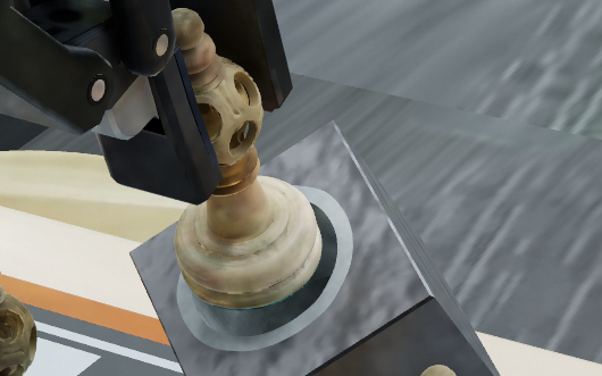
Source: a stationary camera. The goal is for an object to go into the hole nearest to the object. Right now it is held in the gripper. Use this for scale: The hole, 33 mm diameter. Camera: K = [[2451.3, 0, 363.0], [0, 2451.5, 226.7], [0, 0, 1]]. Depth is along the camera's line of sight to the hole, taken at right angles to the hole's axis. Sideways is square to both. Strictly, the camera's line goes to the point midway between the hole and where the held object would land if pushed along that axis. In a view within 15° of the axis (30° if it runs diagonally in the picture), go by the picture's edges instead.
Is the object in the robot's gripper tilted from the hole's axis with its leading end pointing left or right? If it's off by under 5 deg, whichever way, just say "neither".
left
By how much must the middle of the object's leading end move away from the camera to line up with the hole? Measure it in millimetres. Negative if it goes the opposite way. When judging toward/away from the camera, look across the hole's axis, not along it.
1
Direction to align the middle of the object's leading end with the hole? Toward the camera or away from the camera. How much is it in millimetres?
1 mm away
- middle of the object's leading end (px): (253, 258)
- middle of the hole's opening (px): (263, 266)
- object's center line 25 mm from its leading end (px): (227, 175)
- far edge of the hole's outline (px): (226, 221)
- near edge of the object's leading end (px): (288, 301)
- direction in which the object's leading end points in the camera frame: [0.17, 0.66, 0.73]
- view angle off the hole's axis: 43 deg
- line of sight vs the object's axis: 43 deg
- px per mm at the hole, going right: 4.9
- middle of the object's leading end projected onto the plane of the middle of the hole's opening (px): (265, 272)
